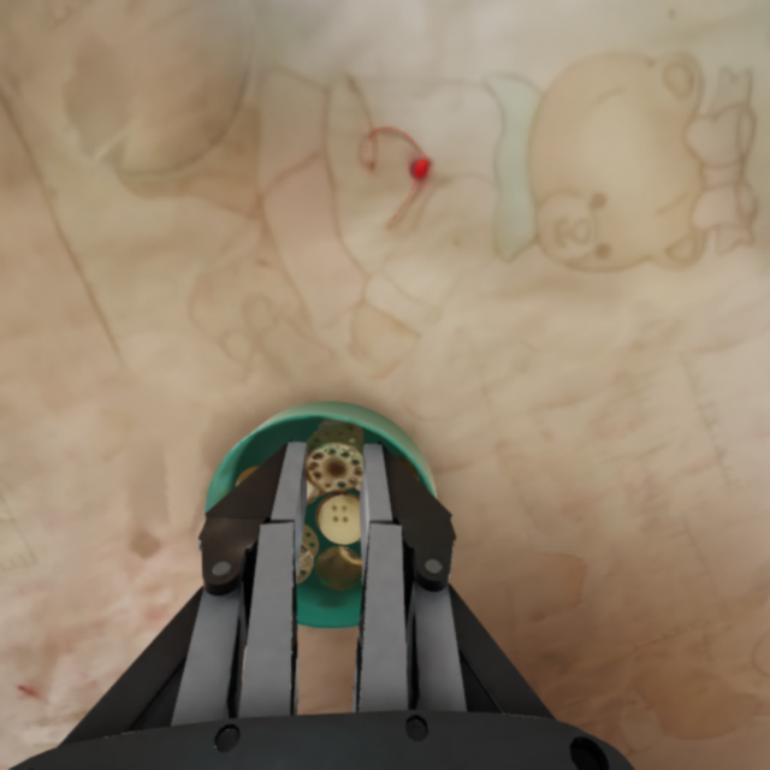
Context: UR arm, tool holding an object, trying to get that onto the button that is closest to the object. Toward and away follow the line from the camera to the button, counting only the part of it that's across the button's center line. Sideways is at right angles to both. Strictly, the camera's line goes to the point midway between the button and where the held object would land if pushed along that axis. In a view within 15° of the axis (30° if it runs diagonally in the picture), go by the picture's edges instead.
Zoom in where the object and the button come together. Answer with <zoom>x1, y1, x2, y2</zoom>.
<zoom>240, 380, 370, 510</zoom>
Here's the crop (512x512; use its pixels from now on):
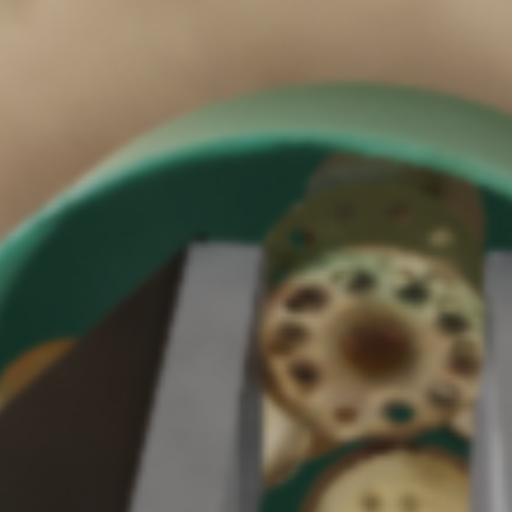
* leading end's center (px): [372, 276]
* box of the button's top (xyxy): [300, 136, 484, 313]
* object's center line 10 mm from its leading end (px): [369, 345]
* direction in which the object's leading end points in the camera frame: [-0.08, -0.44, 0.89]
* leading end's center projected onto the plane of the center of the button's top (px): [386, 245]
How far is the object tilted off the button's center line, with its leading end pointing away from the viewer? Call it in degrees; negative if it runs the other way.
-9
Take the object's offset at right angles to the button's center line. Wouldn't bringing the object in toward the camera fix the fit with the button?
Yes
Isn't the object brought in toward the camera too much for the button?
No
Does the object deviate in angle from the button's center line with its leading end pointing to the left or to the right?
left
